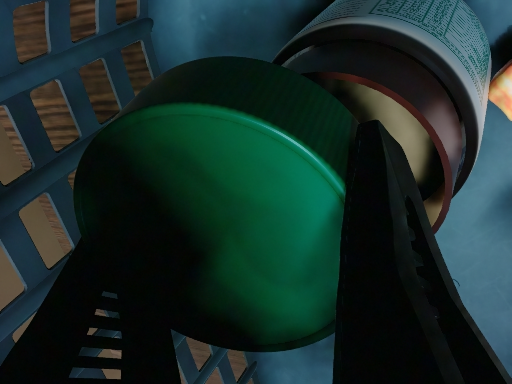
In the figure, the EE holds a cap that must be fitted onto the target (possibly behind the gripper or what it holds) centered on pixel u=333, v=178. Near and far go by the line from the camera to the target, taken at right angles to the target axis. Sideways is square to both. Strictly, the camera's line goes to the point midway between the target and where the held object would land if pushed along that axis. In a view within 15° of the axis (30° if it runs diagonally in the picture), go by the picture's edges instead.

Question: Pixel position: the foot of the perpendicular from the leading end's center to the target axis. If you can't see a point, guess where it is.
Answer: (313, 214)

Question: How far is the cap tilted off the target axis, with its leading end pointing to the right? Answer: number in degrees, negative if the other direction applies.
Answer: -7

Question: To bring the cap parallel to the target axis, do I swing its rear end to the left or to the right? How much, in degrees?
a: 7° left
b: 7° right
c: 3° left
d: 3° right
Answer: a

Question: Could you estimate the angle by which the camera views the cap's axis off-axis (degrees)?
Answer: 38

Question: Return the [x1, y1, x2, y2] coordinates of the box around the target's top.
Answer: [232, 73, 451, 266]

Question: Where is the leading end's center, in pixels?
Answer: (244, 188)

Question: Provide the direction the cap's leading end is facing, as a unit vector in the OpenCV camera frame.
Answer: [0.27, -0.56, 0.79]

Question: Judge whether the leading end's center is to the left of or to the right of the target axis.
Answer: left

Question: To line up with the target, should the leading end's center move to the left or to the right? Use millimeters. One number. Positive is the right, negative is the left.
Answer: +17.5

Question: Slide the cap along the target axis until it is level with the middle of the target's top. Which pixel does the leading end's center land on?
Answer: (270, 155)

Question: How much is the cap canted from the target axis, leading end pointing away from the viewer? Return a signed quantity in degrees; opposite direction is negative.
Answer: +4

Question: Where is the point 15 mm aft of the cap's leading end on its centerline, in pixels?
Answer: (225, 225)

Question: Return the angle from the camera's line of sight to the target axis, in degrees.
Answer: 37

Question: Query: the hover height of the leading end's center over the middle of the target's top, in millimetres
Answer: 16.5
